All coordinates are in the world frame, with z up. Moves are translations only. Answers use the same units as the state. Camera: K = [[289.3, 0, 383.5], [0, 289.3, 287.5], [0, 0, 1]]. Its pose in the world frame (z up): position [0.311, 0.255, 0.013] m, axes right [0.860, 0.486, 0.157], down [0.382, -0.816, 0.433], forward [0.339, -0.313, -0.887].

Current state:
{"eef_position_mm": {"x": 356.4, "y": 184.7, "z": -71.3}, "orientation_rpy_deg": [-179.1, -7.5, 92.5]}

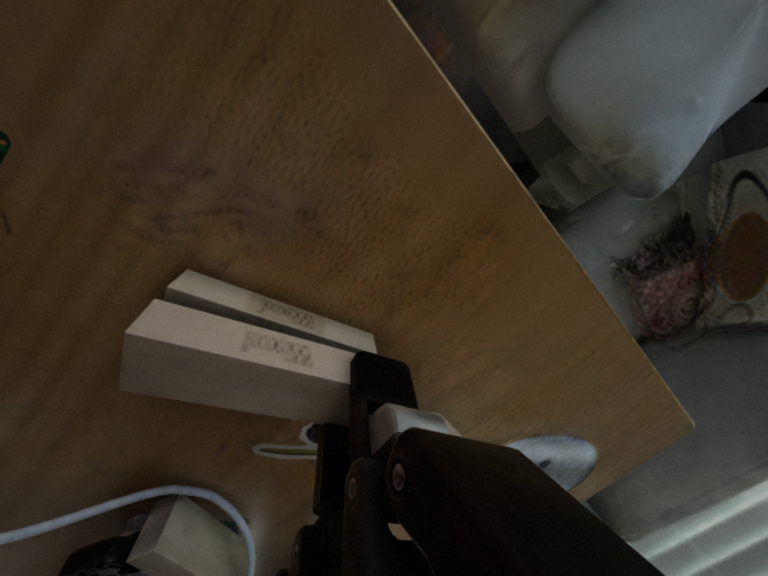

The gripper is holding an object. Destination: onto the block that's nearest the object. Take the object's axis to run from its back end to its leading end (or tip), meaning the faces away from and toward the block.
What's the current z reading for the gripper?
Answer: -71.3
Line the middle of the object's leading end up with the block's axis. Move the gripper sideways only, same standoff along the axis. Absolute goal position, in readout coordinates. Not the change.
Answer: {"x": 356.0, "y": 184.4, "z": -71.3}
